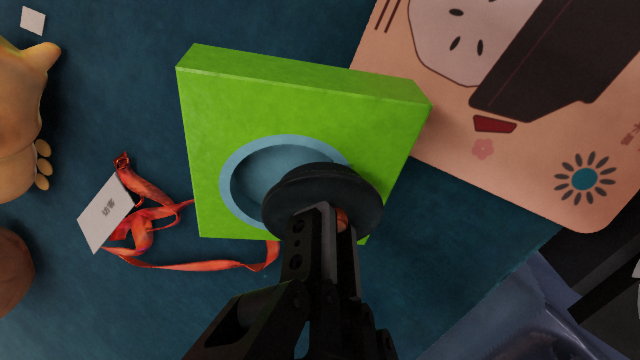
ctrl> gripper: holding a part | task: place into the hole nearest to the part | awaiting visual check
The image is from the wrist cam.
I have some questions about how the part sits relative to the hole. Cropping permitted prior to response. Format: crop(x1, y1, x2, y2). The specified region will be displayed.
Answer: crop(110, 40, 430, 360)
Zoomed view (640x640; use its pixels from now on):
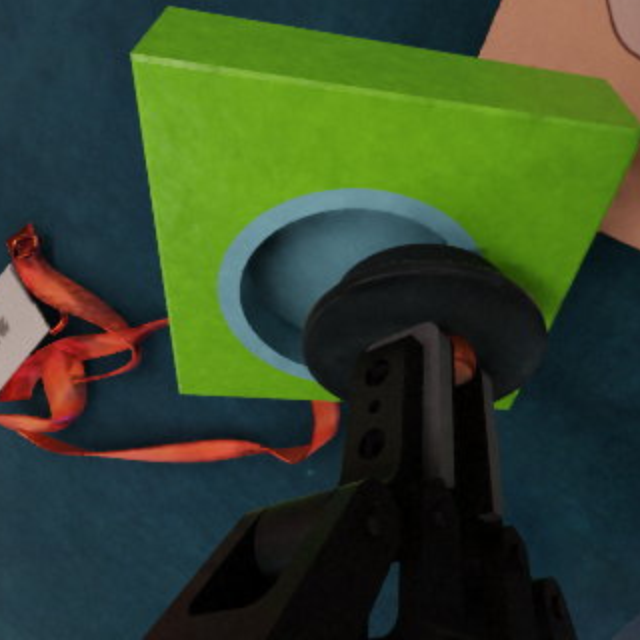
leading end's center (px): (422, 308)
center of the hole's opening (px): (357, 302)
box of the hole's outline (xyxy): [239, 208, 469, 374]
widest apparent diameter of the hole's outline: 231 px
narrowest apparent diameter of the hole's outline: 165 px
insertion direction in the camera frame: [-0.08, -0.67, 0.74]
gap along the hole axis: 4.4 mm
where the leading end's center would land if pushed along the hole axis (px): (421, 297)
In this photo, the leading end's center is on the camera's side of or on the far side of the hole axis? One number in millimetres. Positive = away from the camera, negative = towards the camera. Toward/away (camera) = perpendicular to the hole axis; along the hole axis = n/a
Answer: -0.5
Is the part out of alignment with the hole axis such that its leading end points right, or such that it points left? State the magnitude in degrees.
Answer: 3° right
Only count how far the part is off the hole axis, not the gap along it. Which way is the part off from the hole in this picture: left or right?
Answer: right
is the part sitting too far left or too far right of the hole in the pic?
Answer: too far right
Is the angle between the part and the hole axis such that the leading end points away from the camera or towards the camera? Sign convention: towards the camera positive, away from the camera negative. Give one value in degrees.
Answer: 4
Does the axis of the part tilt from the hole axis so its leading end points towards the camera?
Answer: yes
